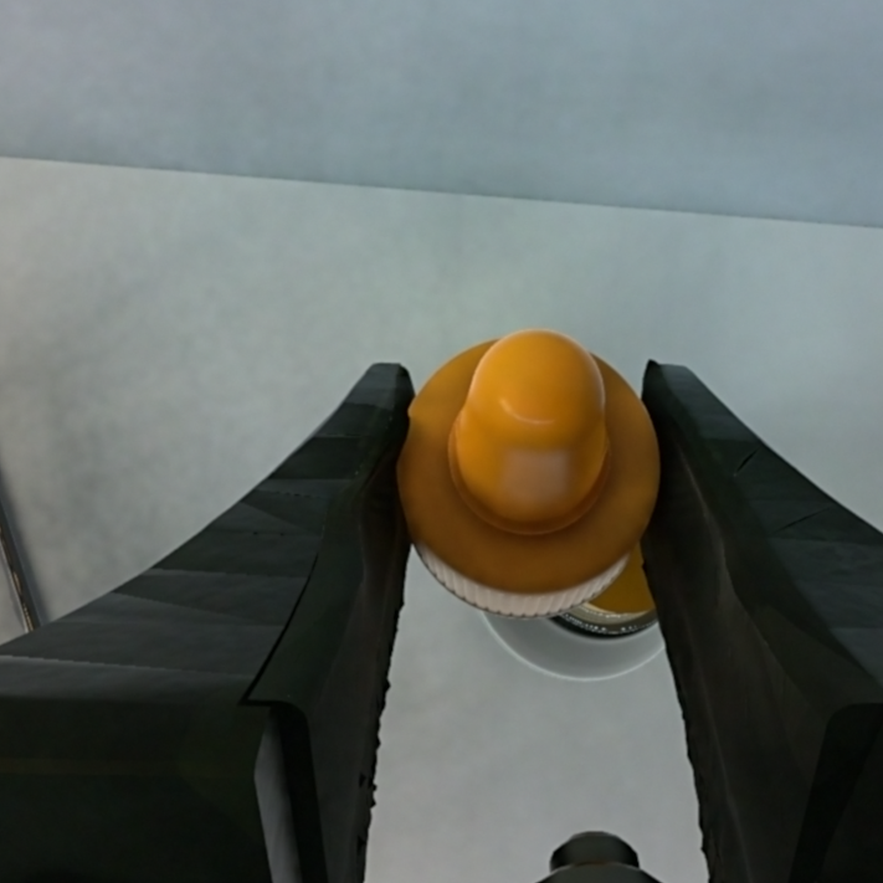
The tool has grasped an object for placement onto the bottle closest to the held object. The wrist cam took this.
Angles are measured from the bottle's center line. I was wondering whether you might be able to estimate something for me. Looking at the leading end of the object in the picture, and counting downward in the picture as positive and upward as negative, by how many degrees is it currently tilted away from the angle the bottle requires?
+5°
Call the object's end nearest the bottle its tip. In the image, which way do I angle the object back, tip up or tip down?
Tip up
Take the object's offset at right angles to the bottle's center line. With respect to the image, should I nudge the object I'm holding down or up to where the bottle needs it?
down
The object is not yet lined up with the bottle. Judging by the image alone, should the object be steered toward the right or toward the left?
Toward the right
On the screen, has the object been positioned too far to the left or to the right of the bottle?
It has been positioned too far to the left.
